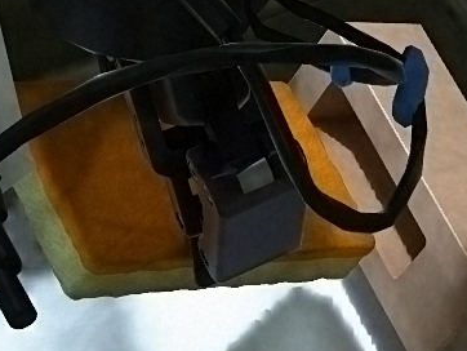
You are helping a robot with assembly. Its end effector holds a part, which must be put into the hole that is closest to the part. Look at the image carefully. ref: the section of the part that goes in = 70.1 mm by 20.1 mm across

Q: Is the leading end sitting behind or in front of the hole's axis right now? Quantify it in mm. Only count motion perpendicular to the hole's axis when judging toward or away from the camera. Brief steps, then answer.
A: Leading end at [320, 178], hole at [364, 178]
Gap along the axis ≈ 22.1 mm
Pushed straight in, it lands at [371, 177]
Its miss has a component of 6.5 px toward the viewer
Scale that way ≈ 1.99 px/mm
Offset = 6.5 / 1.99 = 3.3 mm
=> In front, 3.3 mm
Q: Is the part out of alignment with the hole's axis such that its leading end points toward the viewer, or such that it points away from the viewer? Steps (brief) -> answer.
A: If it were straight, the part would be seen about 49° from end-on
It's seen about 47° from end-on
Its rear end leans 49 - 47 = 2° toward the viewer, so its leading end points away from the viewer
=> Away
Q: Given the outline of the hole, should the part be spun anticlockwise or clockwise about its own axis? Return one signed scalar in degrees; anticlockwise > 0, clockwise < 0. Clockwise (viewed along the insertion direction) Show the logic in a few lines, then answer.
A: Across its leading end, its midline runs from [278, 99] to [365, 259]
Matched to the hole, that would run from [276, 101] to [366, 258]
So it's rolled about 2° clockwise
=> +2
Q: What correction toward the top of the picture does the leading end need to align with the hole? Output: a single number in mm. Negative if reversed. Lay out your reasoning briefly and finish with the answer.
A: Leading end at [320, 178], hole at [364, 178]
Gap along the axis ≈ 22.1 mm
Pushed straight in, it lands at [371, 177]
Its miss has a component of 0.9 px toward the top of the picture
Scale that way ≈ 2.98 px/mm
Offset = 0.9 / 2.98 = 0.3 mm
=> -0.3
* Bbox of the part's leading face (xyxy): [268, 89, 377, 275]
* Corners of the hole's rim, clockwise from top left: [334, 76], [428, 241], [394, 282], [303, 118]
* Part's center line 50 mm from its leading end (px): [204, 182]
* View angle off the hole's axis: 48°
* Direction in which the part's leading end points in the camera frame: [0.73, -0.04, 0.68]
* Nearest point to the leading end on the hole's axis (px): [314, 179]
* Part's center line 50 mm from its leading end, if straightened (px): [200, 182]
